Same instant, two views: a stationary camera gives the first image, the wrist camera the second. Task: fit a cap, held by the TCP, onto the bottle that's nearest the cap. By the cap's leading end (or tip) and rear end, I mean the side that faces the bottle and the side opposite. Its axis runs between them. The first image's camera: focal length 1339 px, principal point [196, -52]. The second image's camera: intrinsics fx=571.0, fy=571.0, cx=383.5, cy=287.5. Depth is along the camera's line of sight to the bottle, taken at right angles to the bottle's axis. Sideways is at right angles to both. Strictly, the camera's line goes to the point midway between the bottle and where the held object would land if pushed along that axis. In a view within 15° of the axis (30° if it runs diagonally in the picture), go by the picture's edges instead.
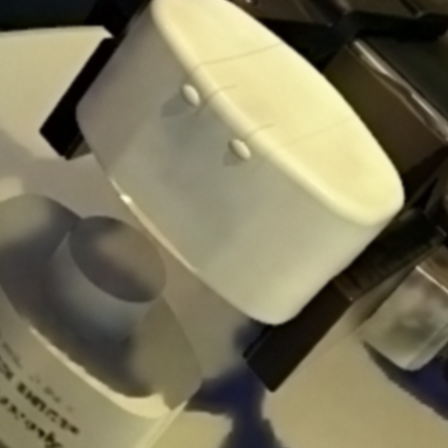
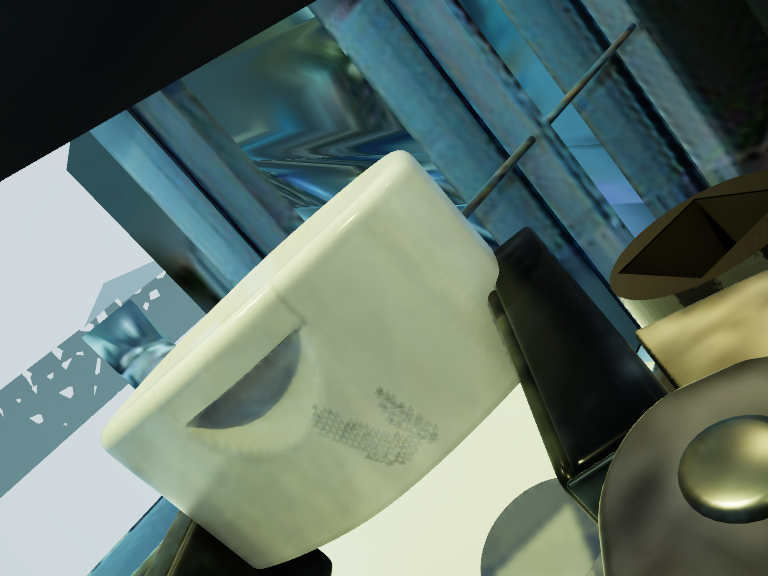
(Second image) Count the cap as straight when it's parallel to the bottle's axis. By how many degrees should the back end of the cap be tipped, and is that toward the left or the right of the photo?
3°, toward the right.

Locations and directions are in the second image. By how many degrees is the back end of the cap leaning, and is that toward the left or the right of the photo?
3°, toward the left.

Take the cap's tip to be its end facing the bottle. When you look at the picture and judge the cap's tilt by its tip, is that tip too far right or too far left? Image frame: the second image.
The tip is too far right.

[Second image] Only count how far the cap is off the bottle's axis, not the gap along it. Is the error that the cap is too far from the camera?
Yes

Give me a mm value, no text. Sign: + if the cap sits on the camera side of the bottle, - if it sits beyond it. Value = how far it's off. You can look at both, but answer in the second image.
-5.2

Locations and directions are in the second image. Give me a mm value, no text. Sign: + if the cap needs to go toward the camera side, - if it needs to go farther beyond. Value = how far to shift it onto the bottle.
5.2

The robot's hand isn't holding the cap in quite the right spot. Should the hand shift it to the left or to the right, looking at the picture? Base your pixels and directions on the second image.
It should shift it to the right.

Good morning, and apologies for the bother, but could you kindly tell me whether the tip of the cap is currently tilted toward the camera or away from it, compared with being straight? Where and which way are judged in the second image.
Away
